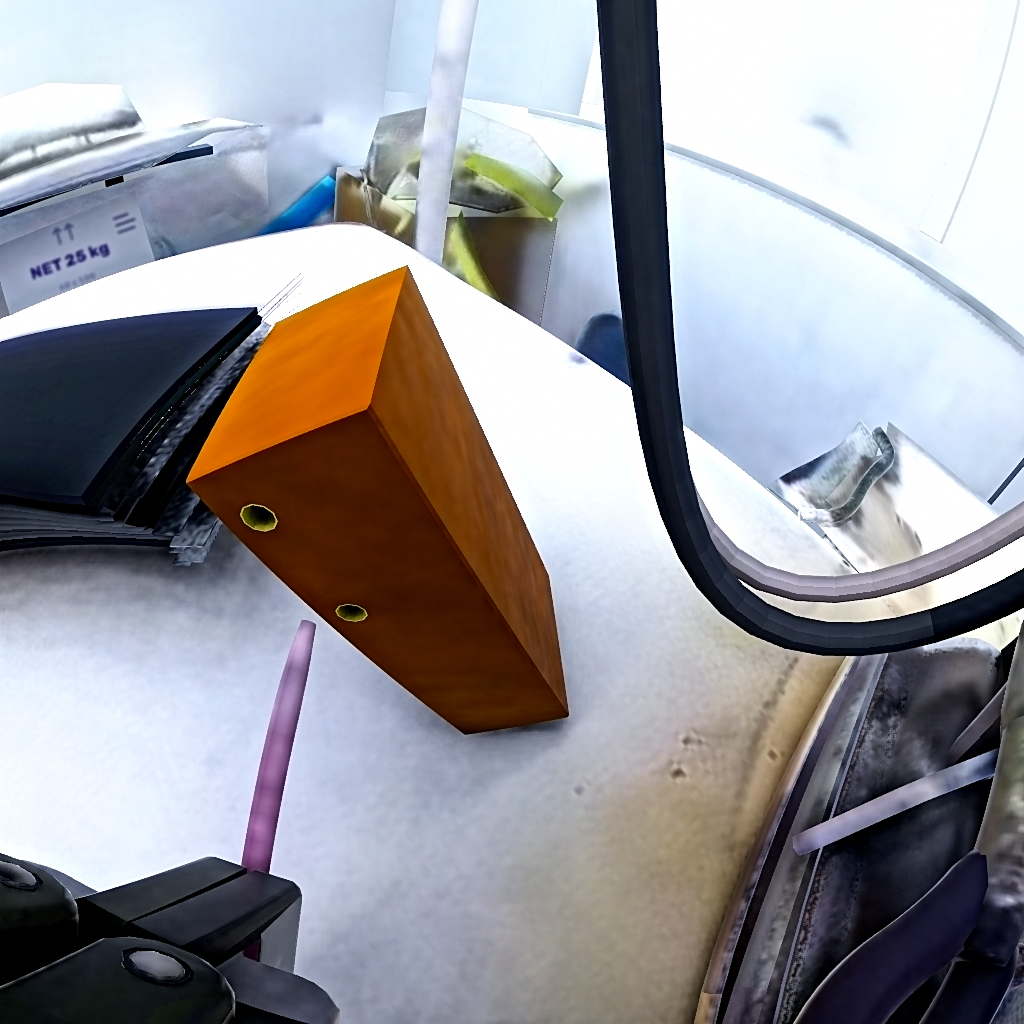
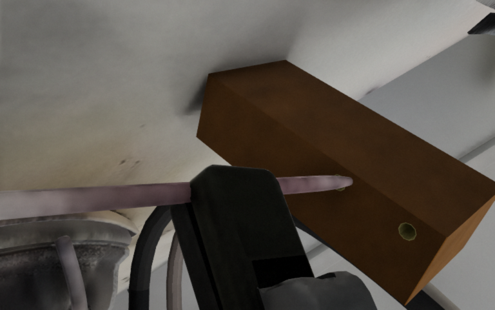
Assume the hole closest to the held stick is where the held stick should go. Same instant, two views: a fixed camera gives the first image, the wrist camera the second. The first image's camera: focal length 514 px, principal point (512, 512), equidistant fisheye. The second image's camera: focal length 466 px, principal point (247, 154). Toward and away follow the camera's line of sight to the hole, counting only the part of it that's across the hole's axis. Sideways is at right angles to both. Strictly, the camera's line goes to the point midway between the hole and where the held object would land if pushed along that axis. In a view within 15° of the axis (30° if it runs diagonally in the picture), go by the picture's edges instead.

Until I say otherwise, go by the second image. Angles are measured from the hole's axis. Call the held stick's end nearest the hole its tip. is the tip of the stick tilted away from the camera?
yes
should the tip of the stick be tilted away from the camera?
no
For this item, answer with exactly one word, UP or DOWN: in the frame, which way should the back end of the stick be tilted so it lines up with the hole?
DOWN
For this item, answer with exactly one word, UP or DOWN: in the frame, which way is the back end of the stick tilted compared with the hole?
UP
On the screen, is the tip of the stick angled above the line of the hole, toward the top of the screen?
No
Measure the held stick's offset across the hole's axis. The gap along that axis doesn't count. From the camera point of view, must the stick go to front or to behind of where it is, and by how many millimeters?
To behind, 6.8 mm
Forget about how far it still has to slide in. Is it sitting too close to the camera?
Yes
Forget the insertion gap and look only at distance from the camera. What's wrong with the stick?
Too close to the camera.
